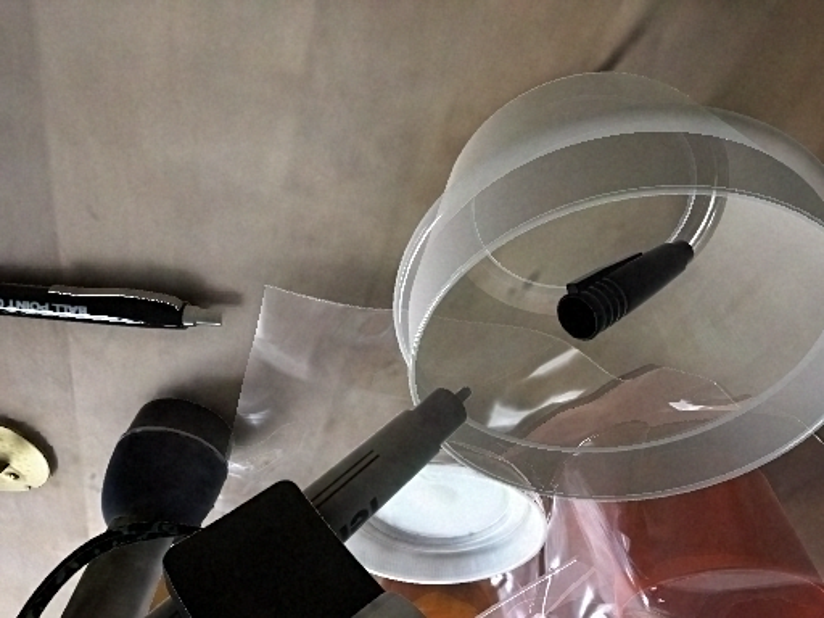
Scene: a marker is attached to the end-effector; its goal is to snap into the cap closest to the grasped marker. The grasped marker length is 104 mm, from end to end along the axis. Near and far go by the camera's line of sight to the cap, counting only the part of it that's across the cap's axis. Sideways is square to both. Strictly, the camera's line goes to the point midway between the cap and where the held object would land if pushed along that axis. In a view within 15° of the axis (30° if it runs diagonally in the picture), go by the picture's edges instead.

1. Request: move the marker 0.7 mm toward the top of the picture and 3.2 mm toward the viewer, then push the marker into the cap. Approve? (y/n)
No. Tilt the marker's rear end 6.7° toward the top of the picture and 4.1° away from the viewer, pivoting on its leading end. Then make that move, and guide it straight in.
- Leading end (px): [469, 389]
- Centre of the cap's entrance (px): [576, 317]
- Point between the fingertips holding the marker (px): [235, 553]
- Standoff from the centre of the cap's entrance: 35.7 mm
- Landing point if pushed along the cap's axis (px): [570, 325]
